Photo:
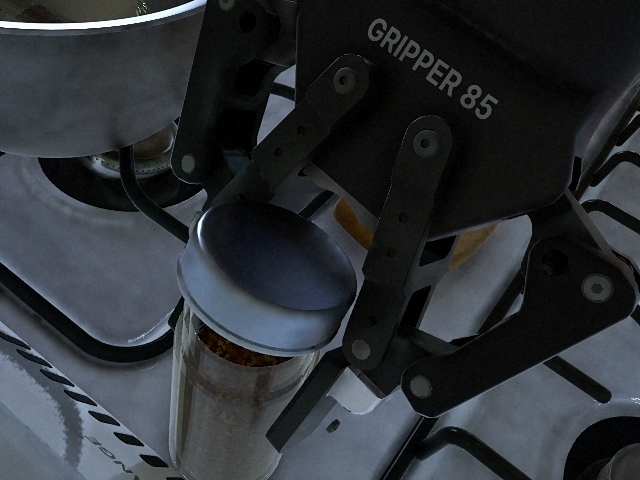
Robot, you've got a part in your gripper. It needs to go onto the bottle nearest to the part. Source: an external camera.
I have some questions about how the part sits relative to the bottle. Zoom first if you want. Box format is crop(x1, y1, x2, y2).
crop(100, 140, 400, 440)
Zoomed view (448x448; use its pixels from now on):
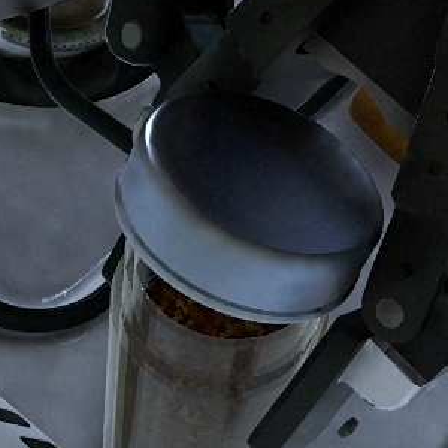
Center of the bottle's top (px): (232, 252)
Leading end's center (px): (240, 224)
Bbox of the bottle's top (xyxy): [124, 170, 334, 347]
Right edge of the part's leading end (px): (357, 270)
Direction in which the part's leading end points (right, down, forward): [-0.41, 0.75, 0.52]
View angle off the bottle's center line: 34 degrees
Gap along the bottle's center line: 9.5 mm
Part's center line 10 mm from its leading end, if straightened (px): (247, 190)
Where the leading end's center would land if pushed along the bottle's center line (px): (233, 254)
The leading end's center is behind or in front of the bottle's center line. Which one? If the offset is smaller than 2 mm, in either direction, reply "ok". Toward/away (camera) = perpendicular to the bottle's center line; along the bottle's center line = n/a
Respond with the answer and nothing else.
ok
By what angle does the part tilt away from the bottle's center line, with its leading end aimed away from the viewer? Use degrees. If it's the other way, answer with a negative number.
-16
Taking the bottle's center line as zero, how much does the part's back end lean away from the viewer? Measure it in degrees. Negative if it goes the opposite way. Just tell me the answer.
16
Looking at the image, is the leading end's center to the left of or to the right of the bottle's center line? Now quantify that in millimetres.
0.4 mm right
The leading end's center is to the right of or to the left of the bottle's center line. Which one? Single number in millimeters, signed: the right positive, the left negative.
0.4
